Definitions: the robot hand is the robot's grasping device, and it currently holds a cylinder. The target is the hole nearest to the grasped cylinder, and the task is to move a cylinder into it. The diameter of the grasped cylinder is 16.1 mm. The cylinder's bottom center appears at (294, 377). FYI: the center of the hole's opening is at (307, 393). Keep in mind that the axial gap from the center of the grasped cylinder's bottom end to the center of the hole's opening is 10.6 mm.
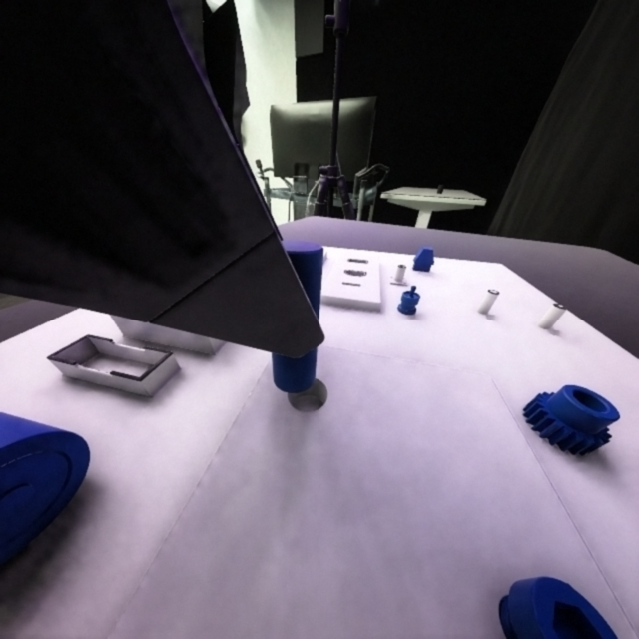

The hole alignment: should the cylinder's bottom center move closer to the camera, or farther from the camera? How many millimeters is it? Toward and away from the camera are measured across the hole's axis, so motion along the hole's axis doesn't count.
0 mm

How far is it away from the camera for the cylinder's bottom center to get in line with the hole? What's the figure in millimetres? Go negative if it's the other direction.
0

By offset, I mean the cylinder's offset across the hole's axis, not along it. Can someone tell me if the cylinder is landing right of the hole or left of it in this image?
It's landing left of it.

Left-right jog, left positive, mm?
-5 mm

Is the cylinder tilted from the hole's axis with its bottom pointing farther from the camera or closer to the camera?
Closer

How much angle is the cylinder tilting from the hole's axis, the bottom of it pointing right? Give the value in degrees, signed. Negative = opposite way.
-2.1

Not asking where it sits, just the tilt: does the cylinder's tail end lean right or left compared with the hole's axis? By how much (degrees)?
2.1° right
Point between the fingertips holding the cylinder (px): (302, 328)
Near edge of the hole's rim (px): (308, 412)
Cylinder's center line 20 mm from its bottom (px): (294, 334)
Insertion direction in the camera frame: [-0.03, 0.82, 0.58]
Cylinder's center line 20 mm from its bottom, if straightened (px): (292, 338)
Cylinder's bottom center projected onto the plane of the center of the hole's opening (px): (295, 394)
